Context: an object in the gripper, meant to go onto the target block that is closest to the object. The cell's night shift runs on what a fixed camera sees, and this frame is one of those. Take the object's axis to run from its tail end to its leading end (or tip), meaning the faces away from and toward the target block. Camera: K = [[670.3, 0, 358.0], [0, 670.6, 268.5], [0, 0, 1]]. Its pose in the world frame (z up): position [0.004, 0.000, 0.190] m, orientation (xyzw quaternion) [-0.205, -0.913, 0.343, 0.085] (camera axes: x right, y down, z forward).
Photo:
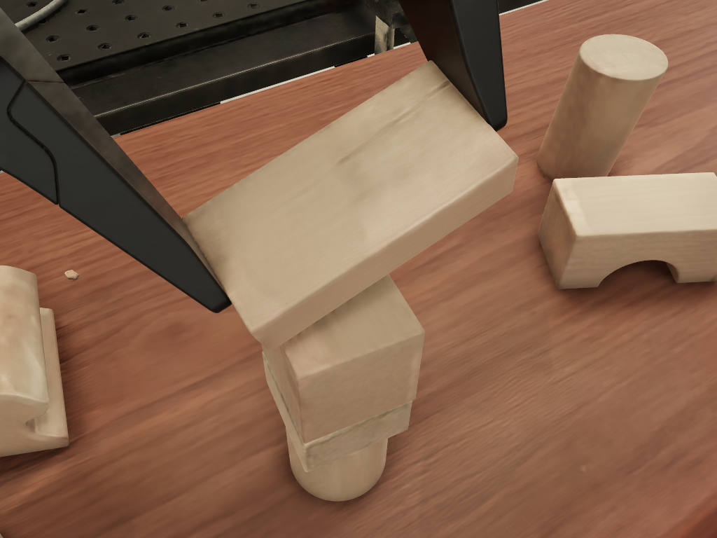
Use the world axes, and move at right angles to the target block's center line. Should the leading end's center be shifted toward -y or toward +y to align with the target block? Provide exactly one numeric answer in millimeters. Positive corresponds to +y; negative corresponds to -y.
7.7
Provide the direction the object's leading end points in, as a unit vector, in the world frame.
[-0.29, -0.25, -0.92]
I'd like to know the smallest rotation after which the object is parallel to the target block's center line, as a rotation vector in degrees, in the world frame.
[15, -17, 0]
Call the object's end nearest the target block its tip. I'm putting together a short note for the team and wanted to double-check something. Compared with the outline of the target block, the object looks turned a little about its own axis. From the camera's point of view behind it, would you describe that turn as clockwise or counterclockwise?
Counterclockwise
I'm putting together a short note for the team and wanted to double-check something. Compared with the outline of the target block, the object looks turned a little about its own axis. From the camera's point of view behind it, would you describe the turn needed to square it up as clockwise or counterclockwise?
Clockwise
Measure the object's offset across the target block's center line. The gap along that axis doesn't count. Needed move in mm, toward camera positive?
10.5 mm
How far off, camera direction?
10.5 mm too far from the camera.
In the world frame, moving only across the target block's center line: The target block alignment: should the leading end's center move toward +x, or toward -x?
+x
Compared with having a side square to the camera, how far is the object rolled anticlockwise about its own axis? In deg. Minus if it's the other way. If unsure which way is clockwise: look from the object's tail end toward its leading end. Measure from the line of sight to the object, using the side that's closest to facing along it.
16
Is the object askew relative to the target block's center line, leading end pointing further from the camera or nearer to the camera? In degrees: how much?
21 deg further
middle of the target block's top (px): (335, 302)
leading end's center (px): (356, 219)
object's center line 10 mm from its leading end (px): (349, 197)
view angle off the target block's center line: 39 deg
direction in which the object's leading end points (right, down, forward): [0.14, 0.35, 0.93]
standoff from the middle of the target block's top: 15.5 mm
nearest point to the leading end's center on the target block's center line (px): (335, 255)
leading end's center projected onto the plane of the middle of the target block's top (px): (355, 267)
